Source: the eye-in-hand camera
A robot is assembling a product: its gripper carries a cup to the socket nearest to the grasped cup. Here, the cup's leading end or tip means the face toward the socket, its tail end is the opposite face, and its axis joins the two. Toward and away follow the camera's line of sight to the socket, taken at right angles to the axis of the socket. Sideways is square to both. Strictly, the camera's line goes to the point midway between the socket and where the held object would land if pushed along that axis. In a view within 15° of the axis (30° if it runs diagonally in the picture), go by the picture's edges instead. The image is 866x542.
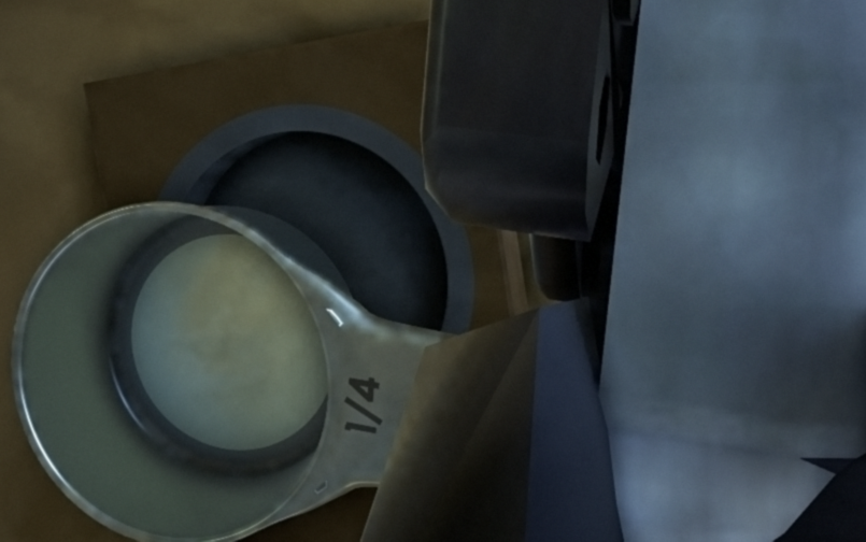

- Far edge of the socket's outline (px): [182, 341]
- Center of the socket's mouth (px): [302, 280]
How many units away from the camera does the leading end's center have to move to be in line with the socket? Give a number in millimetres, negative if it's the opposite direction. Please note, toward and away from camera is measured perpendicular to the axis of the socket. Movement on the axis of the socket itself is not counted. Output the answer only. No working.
-18.6
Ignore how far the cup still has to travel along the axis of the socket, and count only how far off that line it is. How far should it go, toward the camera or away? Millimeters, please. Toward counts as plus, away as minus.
+18.6 mm
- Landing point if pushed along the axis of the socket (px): [233, 341]
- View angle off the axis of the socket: 23°
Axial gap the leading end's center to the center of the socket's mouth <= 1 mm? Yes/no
Yes
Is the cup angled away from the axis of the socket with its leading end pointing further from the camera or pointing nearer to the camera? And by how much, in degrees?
0°
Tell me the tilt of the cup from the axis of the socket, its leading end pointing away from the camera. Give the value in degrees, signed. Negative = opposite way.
0
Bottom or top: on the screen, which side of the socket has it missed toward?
bottom
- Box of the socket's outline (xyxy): [166, 132, 446, 425]
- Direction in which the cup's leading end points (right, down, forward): [0.19, -0.08, 0.98]
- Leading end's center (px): [233, 342]
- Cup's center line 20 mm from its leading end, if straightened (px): [182, 369]
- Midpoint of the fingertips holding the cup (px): [656, 439]
